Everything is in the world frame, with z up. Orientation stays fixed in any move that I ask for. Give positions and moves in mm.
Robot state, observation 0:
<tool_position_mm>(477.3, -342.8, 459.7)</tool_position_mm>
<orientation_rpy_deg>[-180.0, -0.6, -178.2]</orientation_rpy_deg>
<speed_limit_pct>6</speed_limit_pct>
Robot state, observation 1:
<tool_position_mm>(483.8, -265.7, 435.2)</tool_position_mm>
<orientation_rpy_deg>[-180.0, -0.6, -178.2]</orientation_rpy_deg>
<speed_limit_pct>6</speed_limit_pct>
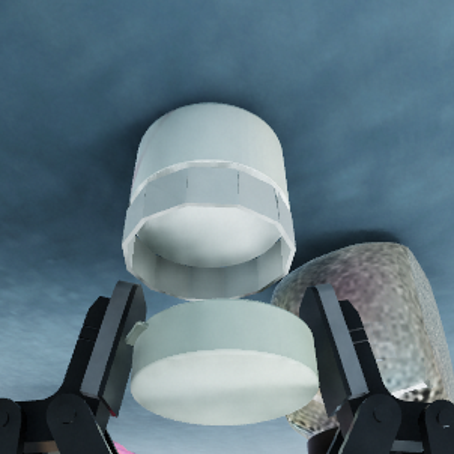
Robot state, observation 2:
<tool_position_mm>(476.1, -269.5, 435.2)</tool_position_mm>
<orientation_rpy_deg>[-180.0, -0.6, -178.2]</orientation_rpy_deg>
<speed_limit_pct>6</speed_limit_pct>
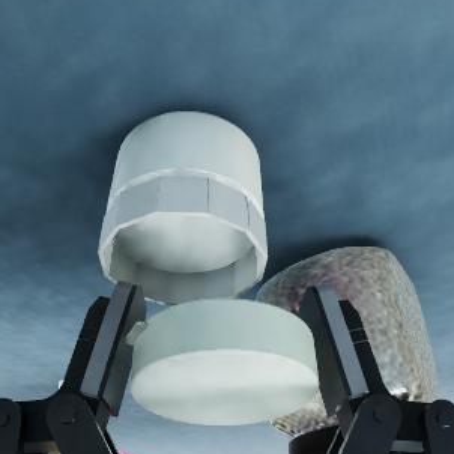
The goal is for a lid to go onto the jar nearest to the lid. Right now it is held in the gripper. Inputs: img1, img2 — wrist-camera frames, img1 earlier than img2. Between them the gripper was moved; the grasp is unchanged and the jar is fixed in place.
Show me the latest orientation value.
[-180.0, -0.6, -178.2]

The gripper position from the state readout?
(476.1, -269.5, 435.2)
